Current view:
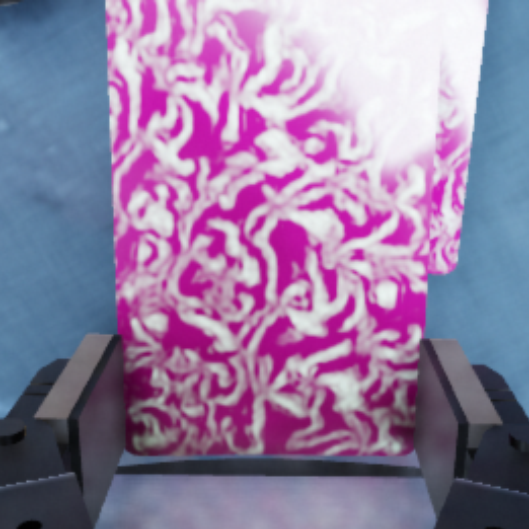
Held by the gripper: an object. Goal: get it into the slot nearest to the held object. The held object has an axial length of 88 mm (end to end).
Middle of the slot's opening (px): (269,467)
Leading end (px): (270,455)
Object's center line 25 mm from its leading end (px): (271,331)
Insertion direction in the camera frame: [-0.01, 0.94, 0.33]
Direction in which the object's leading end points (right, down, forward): [-0.01, 0.97, 0.24]
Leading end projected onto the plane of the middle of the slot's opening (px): (270,479)
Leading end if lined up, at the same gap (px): (269,443)
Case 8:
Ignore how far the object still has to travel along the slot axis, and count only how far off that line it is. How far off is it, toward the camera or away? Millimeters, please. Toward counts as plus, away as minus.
+4.4 mm
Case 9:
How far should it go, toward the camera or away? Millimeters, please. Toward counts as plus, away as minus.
-4.4 mm
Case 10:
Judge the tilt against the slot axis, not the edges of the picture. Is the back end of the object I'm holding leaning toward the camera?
No.
